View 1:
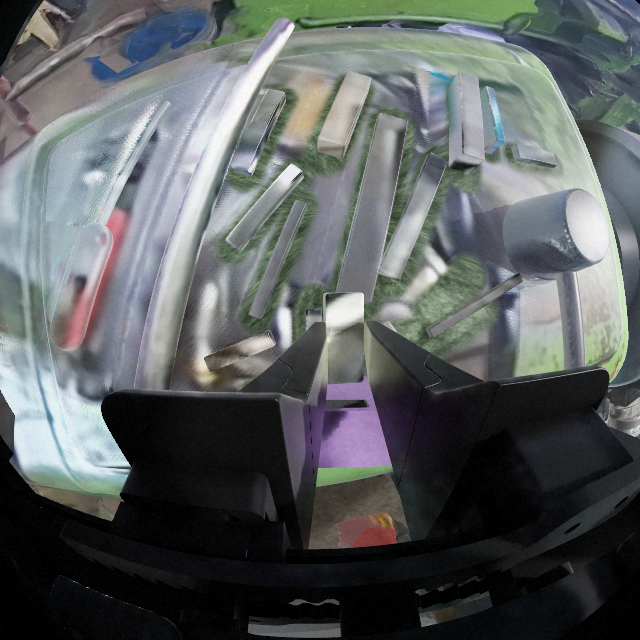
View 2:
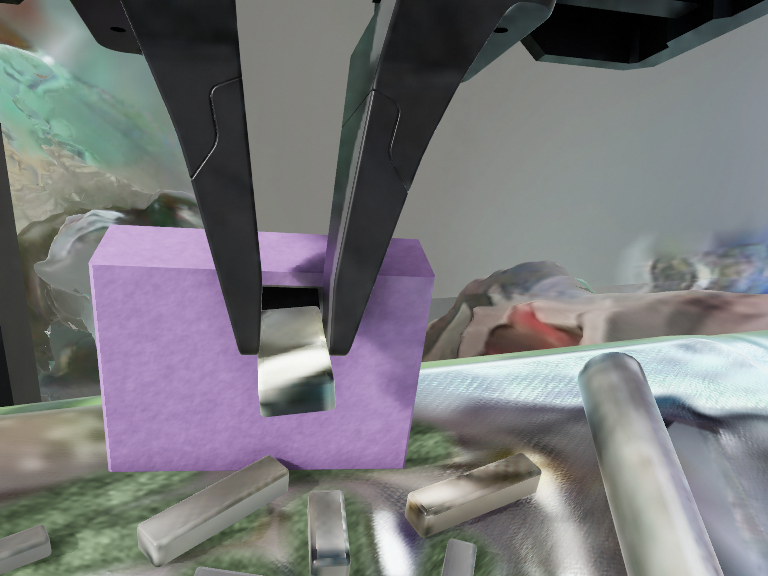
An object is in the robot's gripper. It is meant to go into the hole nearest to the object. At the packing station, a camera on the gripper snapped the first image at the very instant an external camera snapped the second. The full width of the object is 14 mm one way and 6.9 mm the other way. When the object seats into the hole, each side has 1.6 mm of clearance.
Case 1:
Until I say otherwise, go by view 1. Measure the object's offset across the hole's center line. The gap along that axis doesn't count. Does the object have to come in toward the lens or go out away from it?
out
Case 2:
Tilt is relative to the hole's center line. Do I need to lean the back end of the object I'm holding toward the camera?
No.
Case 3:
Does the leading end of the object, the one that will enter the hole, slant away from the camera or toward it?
away
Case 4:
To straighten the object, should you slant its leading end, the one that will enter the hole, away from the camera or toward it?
toward
